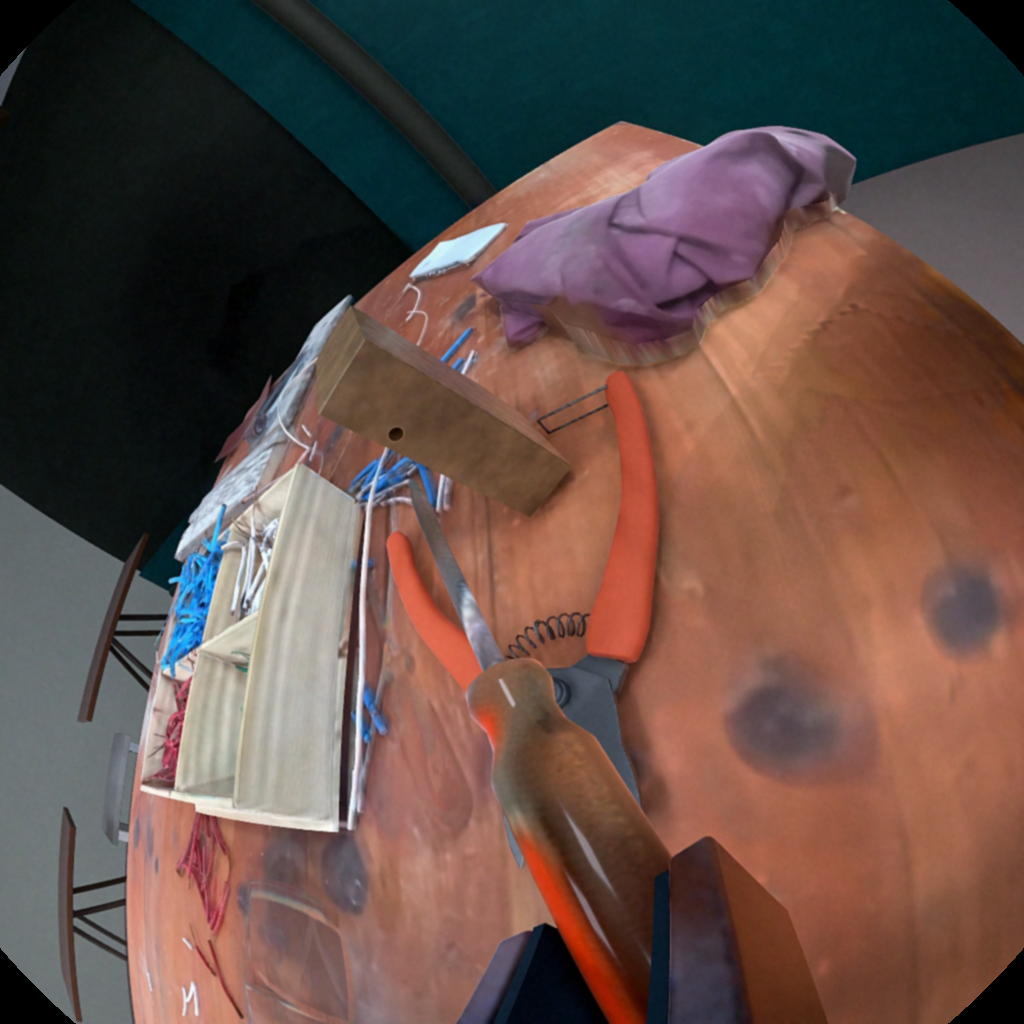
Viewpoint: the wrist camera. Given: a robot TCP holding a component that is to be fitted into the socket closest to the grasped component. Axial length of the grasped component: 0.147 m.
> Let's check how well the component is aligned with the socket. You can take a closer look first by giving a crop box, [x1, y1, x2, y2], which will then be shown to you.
[320, 350, 530, 560]
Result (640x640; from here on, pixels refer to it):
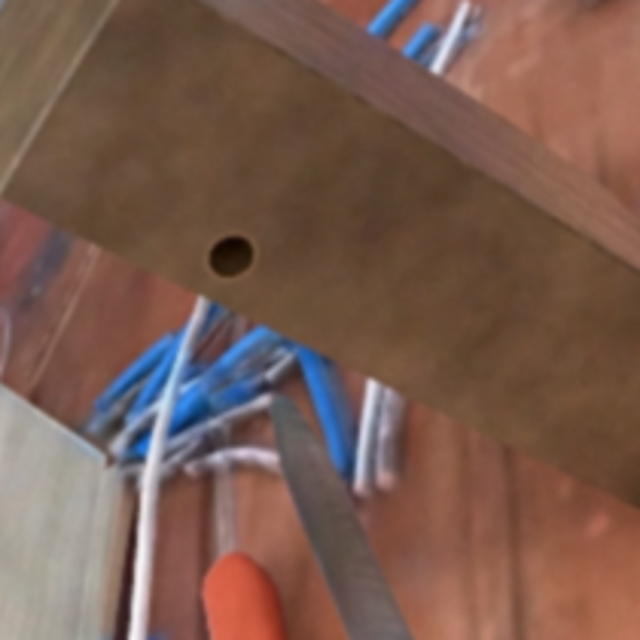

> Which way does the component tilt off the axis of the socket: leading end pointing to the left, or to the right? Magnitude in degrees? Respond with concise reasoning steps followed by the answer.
Leading end at (282, 407)
30 mm back along its center line: (372, 612)
If it were straight, that would be at (369, 617)
The difference has a component of 4.9 px to the right
At about 13.56 px/mm, that's 4.9 / 13.56 = 0.4 mm
Its back end leans asin(0.4 / 30) = 1° that way, so its leading end points to the left
=> left, 1 degree

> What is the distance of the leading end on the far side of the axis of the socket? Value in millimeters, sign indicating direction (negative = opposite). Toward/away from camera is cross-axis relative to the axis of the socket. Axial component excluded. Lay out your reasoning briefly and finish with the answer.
Leading end at (282, 407), socket at (231, 256)
Gap along the axis ≈ 34.2 mm
Pushed straight in, it lands at (218, 247)
Its miss has a component of 13.7 px nearer to the camera
Scale that way ≈ 8.0 px/mm
Offset = 13.7 / 8.0 = 1.7 mm
=> -1.7

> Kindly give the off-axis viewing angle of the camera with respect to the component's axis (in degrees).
33 degrees

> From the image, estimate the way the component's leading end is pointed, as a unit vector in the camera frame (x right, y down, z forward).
[-0.39, -0.55, 0.74]
